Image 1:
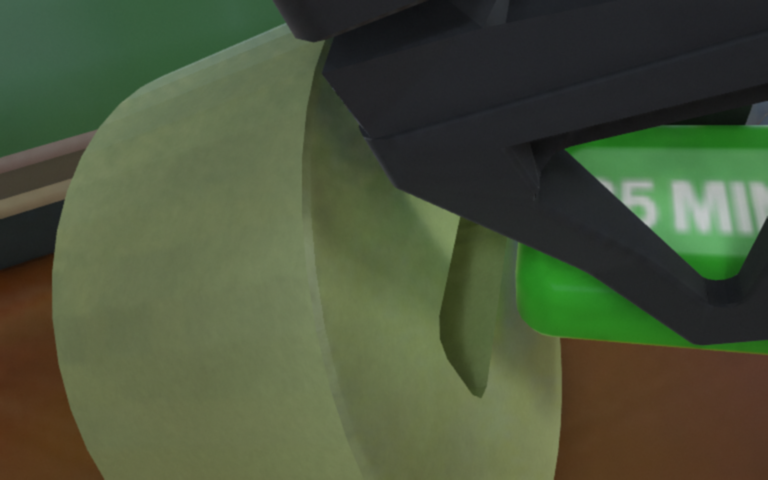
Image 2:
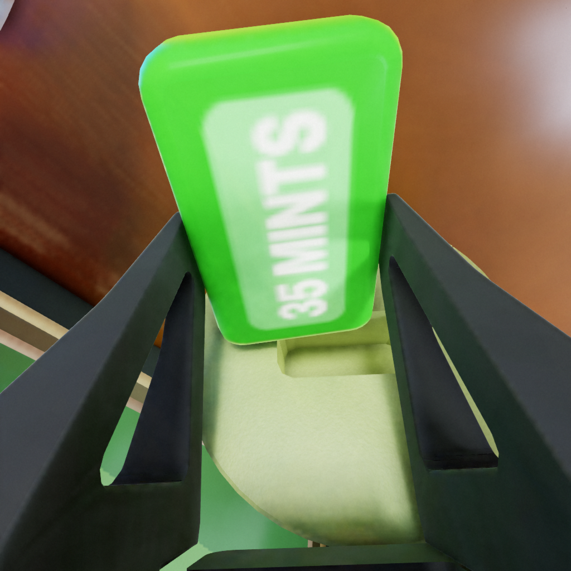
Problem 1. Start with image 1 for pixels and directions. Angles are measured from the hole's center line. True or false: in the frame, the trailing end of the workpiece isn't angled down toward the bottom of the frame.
False
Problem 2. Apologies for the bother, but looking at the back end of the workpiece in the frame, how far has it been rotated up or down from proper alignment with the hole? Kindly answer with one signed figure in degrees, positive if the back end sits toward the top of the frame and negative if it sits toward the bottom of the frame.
-13°
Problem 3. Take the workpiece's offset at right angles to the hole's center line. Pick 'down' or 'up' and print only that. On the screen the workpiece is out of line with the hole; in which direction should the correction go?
down
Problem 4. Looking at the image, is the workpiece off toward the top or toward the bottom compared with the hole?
It's off toward the top of the image.
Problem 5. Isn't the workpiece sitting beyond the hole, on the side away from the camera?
Yes
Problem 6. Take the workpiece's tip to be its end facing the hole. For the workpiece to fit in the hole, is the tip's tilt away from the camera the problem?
No
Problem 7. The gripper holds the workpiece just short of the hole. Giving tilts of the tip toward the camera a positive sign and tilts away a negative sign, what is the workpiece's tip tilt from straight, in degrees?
+14°
